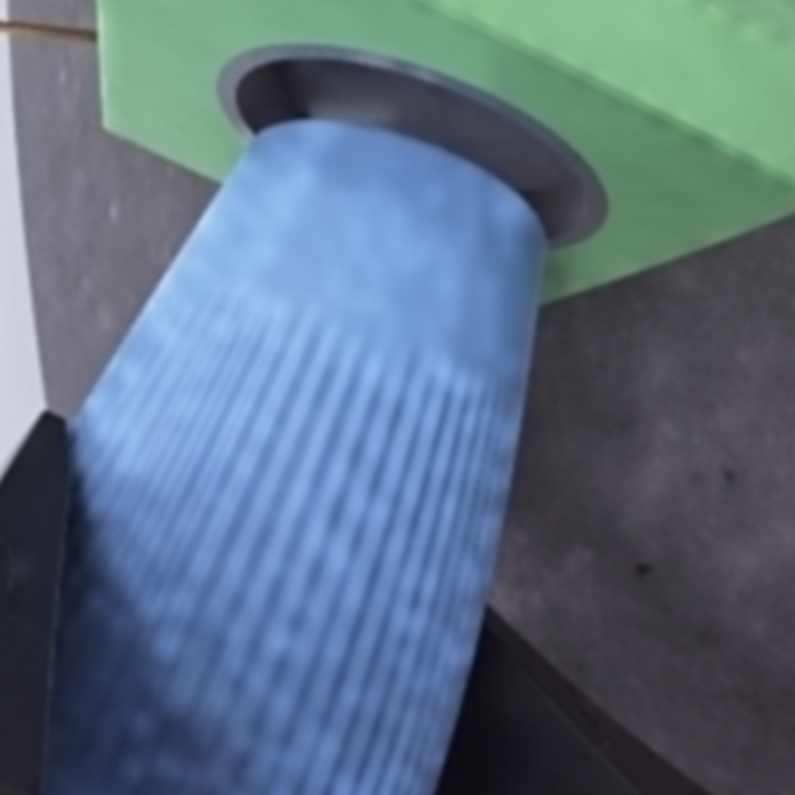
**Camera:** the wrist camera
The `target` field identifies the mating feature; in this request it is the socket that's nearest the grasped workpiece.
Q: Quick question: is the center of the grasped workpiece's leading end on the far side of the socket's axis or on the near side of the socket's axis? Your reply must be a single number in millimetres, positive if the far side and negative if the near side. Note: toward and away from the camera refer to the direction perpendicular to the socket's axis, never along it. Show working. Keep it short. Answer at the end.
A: Leading end at [395, 201], socket at [405, 163]
Gap along the axis ≈ 2.6 mm
Pushed straight in, it lands at [400, 189]
Its miss has a component of 25.8 px to the far side
Scale that way ≈ 2.02 px/mm
Offset = 25.8 / 2.02 = 12.8 mm
So: 12.8

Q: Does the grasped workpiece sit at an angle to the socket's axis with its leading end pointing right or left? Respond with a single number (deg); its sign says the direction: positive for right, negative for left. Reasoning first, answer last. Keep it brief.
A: Leading end at [395, 201]
50 mm back along its center line: [297, 460]
If it were straight, that would be at [293, 460]
The difference has a component of 4.1 px right
At about 6.02 px/mm, that's 4.1 / 6.02 = 0.7 mm
Its back end leans asin(0.7 / 50) = 1° that way, so its leading end points left
So: -1

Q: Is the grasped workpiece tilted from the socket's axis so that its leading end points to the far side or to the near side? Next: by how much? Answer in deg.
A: far side, 3 degrees

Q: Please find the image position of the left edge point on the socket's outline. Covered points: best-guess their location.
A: [235, 99]

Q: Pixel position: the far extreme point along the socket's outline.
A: [385, 217]

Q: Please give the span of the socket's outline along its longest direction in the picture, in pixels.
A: 370 px

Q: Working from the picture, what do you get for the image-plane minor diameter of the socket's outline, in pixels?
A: 142 px

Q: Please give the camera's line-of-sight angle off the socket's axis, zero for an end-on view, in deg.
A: 68 degrees

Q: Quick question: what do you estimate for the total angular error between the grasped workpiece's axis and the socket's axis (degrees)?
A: 3 degrees

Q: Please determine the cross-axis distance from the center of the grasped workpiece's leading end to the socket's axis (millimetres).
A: 12.8 mm
